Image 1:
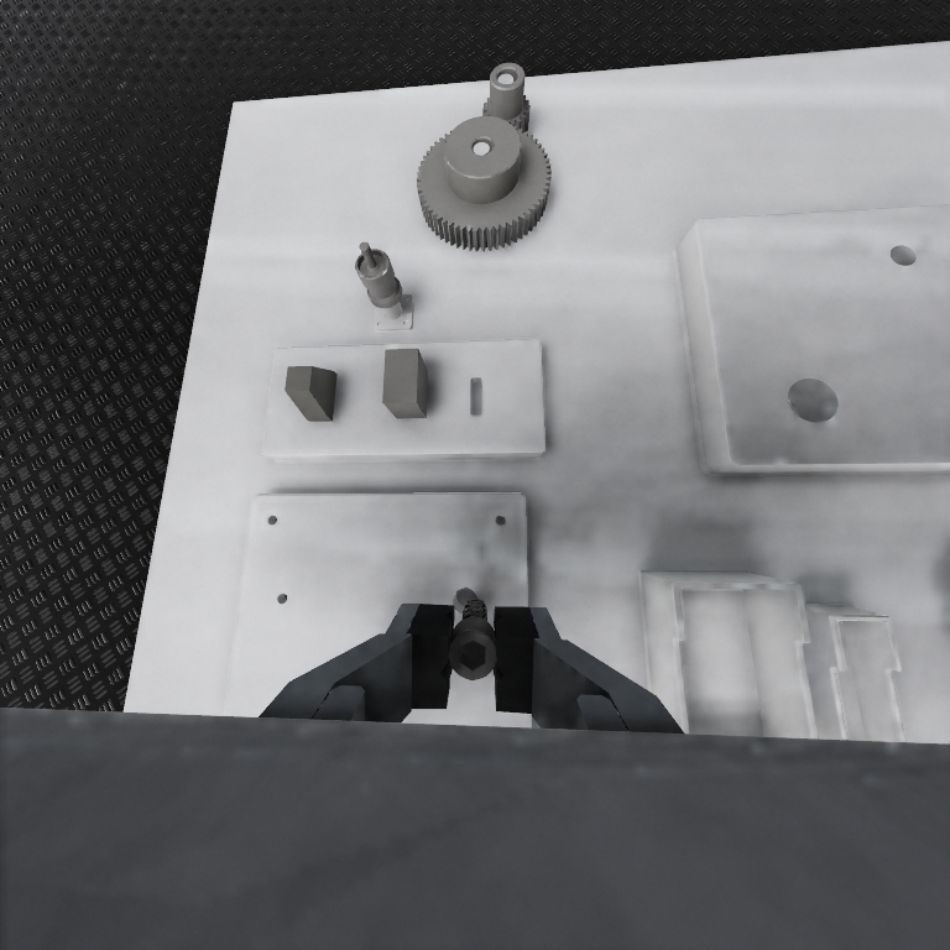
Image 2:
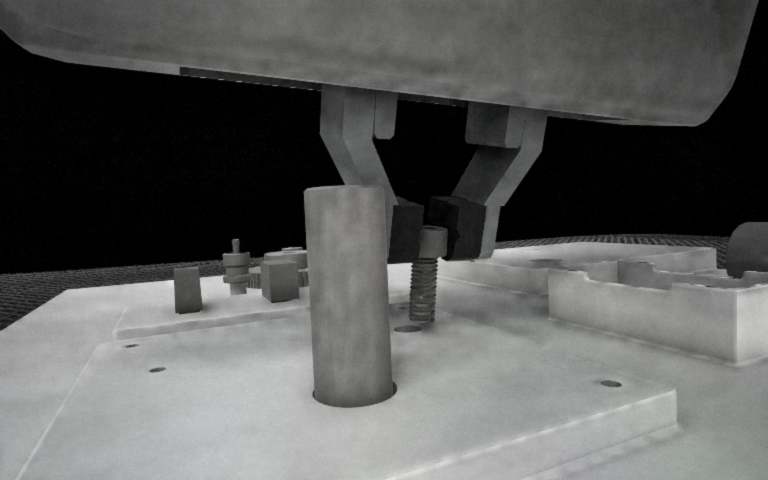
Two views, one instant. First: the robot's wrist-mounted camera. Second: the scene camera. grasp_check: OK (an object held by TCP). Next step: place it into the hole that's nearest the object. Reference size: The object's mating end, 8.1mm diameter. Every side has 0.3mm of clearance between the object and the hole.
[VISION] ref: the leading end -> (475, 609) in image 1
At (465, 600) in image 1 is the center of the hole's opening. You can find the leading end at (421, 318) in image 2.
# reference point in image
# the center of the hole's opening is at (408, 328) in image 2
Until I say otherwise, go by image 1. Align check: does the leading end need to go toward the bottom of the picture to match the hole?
No
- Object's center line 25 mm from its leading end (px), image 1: (473, 648)
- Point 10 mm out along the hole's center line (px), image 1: (462, 608)
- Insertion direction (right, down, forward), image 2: [0.04, 1.00, 0.06]
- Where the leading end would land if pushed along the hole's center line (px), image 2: (421, 328)
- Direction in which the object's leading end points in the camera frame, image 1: [0.02, 0.05, 1.00]
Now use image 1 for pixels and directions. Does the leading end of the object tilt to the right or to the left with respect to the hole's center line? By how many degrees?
Left, 2 deg
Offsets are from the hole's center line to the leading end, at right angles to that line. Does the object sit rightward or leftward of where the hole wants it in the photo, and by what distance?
Rightward, 3.7 mm
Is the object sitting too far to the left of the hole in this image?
No
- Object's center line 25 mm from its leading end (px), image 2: (425, 238)
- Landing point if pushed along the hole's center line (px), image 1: (475, 606)
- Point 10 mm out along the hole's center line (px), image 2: (406, 296)
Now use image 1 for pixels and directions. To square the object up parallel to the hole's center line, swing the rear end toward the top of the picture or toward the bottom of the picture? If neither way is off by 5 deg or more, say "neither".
Up
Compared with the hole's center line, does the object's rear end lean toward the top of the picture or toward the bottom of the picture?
Down
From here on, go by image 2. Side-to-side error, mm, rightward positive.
4.3 mm
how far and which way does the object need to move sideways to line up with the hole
4.3 mm left
